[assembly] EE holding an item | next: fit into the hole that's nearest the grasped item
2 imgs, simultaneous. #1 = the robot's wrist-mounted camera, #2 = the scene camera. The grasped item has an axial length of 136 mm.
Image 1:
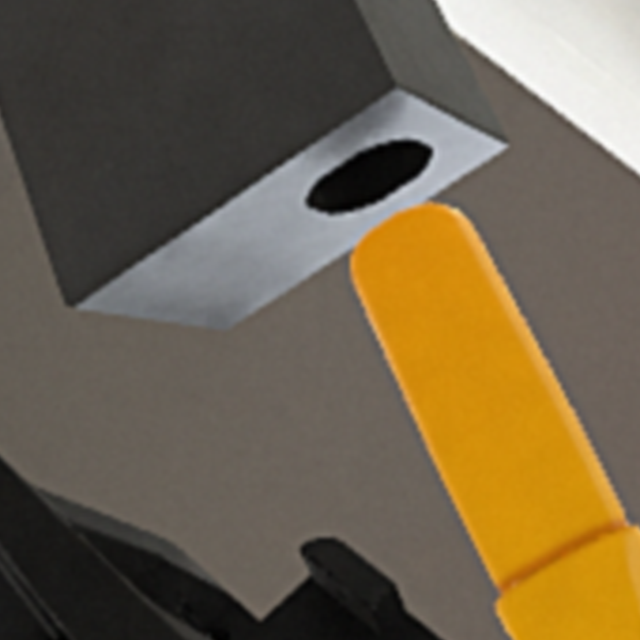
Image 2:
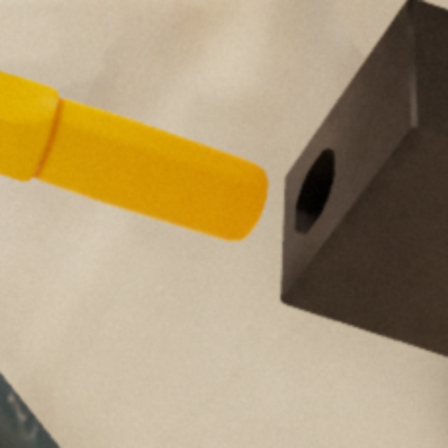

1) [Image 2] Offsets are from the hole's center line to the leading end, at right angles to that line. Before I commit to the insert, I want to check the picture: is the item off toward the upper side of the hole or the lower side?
It's off toward the lower side in the picture.
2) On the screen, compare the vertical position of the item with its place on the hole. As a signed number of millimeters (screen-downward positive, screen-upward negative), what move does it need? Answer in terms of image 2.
-4.4 mm
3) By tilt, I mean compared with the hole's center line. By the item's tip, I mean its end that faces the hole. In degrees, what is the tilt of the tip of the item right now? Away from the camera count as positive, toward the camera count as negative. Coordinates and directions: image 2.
-2°
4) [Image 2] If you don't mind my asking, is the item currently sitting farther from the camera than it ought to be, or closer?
closer
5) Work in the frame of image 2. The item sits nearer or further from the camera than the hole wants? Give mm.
Nearer, 1.6 mm.
